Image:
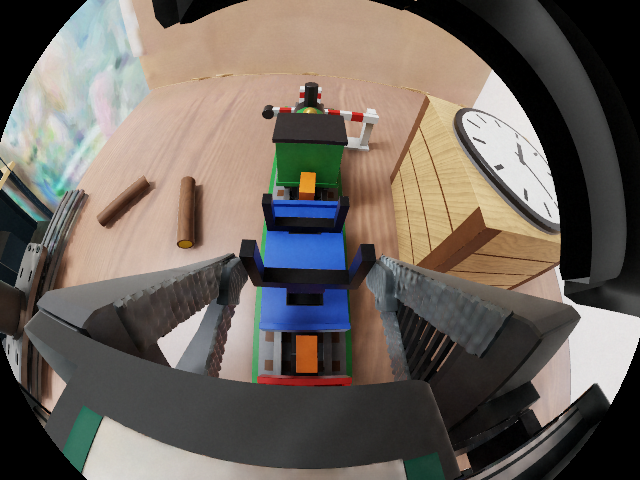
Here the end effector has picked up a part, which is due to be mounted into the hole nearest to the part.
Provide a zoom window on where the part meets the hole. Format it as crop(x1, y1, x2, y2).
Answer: crop(260, 210, 360, 310)
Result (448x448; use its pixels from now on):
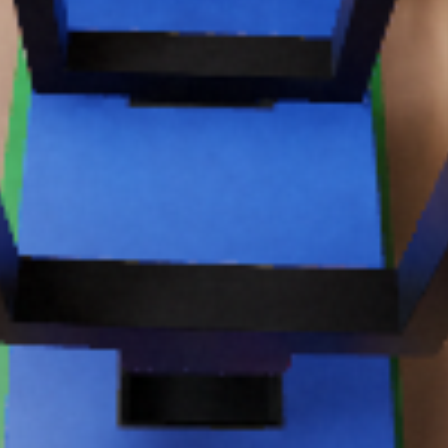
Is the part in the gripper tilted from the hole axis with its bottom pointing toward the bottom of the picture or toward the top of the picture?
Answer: Down
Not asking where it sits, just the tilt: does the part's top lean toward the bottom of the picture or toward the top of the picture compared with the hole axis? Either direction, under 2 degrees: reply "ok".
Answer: Up
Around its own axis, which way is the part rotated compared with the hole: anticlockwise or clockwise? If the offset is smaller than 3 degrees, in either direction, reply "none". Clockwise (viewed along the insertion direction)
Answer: none
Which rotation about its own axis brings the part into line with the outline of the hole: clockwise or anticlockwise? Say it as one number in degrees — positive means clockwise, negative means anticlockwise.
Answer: -1
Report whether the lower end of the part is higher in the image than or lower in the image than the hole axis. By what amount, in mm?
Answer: Lower, 0.1 mm
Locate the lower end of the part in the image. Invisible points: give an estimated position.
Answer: (204, 347)
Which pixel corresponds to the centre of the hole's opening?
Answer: (200, 388)
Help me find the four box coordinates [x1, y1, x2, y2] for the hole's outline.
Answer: [124, 355, 276, 421]
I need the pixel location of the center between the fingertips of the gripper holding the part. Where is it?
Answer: (211, 273)
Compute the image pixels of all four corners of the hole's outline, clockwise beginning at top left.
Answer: (125, 355), (275, 356), (276, 421), (124, 420)
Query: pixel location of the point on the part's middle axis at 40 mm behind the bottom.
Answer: (215, 196)
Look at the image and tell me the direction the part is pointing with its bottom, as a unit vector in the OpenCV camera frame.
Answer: [-0.08, 0.52, 0.85]
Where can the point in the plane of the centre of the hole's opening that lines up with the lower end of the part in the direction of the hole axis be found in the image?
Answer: (200, 389)
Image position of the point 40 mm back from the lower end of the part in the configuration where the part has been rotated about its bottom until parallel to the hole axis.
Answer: (217, 222)
